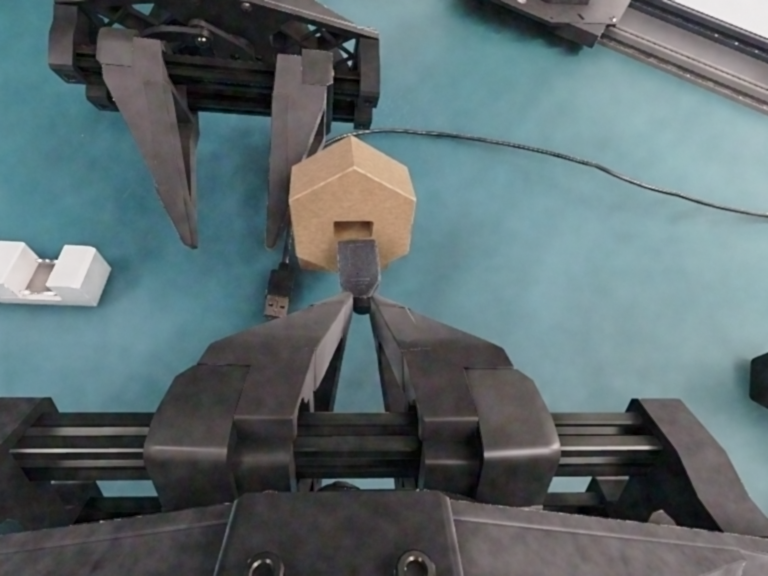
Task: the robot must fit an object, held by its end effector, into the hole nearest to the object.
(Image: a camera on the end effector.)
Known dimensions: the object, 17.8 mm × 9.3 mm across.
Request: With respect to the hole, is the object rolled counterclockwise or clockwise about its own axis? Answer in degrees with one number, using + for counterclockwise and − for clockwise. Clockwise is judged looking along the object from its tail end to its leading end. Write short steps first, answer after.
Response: Across its leading end, its midline runs from (337, 246) to (375, 244)
Matched to the hole, that would run from (337, 245) to (375, 245)
So it's rolled about 1° counterclockwise
Answer: 1
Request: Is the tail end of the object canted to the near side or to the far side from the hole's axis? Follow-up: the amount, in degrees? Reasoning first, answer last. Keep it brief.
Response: If it were straight, the object would be seen about 40° from end-on
It's seen about 50° from end-on
Its tail end leans 50 - 40 = 10° to the far side, so its leading end points to the near side
Answer: 10° to the far side
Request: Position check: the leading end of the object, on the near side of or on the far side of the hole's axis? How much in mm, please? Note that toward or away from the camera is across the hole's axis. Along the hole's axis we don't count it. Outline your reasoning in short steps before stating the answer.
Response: Leading end at (356, 245), hole at (353, 229)
Gap along the axis ≈ 8.3 mm
Pushed straight in, it lands at (355, 234)
Its miss has a component of 4.6 px to the far side
Scale that way ≈ 1.7 px/mm
Offset = 4.6 / 1.7 = 2.7 mm
Answer: 2.7 mm to the far side
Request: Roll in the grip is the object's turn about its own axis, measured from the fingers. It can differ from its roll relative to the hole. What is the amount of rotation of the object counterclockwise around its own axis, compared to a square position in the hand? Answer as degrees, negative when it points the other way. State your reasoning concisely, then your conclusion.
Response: Across its leading end, its midline runs from (337, 246) to (375, 244)
Square in the fingers, that would run from (337, 246) to (375, 244)
So it's rolled about 0°
Answer: 0
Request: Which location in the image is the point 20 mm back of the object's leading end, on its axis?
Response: (359, 281)
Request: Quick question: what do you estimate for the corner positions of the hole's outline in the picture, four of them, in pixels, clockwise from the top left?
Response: (332, 220), (373, 220), (372, 237), (333, 238)
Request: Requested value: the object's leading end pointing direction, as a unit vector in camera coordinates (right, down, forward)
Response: [-0.10, -0.82, 0.56]
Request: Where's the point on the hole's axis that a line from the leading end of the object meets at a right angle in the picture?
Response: (354, 241)
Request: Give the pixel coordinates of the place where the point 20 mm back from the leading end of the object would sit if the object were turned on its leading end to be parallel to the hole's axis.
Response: (359, 276)
